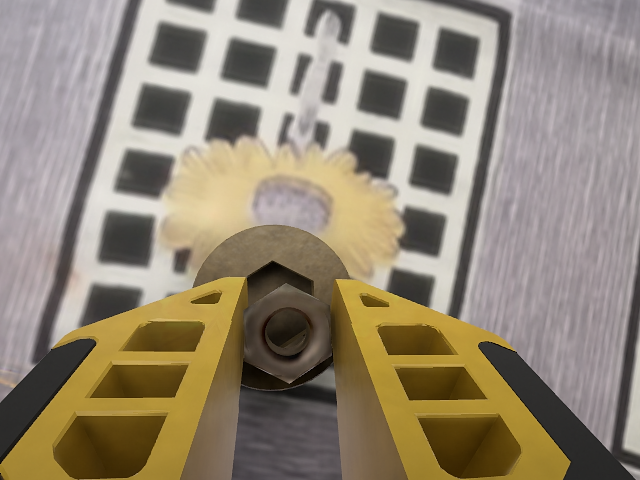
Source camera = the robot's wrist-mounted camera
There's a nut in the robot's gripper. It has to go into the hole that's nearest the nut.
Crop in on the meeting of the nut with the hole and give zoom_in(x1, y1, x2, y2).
zoom_in(160, 210, 420, 470)
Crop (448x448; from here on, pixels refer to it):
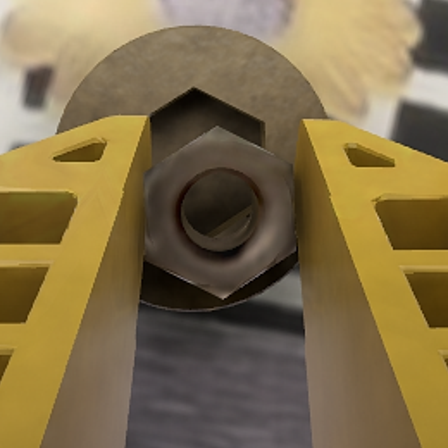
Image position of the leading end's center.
(217, 203)
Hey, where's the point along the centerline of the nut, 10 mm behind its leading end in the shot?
(219, 210)
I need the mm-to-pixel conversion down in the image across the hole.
7.3
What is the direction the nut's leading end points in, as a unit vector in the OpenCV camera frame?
[-0.10, 0.10, 0.99]
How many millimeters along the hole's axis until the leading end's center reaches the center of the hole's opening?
Unclear when looking along the axis: roughly 0 to 10 mm. A side view would help.
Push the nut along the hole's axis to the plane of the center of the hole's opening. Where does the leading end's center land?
(217, 202)
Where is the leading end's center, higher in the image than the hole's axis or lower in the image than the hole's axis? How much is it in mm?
5 mm lower
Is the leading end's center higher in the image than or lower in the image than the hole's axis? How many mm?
5 mm lower
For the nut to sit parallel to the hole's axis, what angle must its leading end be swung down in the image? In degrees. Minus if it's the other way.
0
